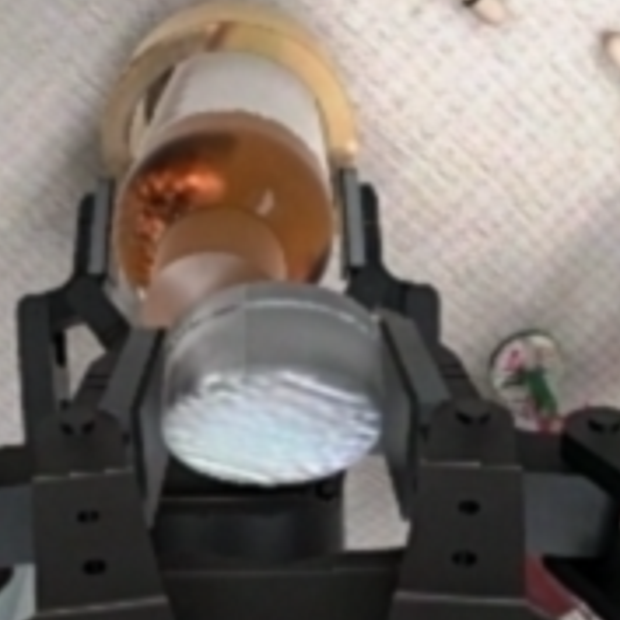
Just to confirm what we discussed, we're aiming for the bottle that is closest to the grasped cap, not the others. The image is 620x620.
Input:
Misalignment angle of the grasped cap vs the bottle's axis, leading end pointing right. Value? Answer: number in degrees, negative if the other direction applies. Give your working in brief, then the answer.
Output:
Leading end at (273,350)
10 mm back along its center line: (274,393)
If it were straight, that would be at (274,381)
The difference has a component of 0.4 px right
At about 5.54 px/mm, that's 0.4 / 5.54 = 0.1 mm
Its tail end leans asin(0.1 / 10) = 1° that way, so its leading end points left
Answer: -1
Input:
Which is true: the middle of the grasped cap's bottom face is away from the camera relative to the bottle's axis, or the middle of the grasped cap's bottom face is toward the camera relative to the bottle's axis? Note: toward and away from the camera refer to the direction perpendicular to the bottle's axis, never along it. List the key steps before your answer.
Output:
Leading end at (273,350), bottle at (213,317)
Gap along the axis ≈ 34.0 mm
Pushed straight on, it lands at (269,266)
Its miss has a component of 51.1 px toward the camera
Scale that way ≈ 3.75 px/mm
Offset = 51.1 / 3.75 = 13.6 mm
Answer: Toward
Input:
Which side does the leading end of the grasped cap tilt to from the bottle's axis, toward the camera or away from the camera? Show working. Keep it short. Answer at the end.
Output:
If it were straight, the grasped cap would be seen about 34° from end-on
It's seen about 53° from end-on
Its tail end leans 53 - 34 = 19° away from the camera, so its leading end points toward the camera
Answer: Toward
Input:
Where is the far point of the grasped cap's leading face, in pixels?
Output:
(269,407)
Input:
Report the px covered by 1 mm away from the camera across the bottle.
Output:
3.6
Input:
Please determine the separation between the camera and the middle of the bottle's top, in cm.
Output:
19.1 cm
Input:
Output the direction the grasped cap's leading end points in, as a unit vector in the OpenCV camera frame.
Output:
[0.01, -0.64, 0.77]
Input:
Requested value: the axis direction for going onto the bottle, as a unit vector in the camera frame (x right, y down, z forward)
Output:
[0.01, -0.35, 0.94]
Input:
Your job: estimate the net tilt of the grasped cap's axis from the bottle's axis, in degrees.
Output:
19
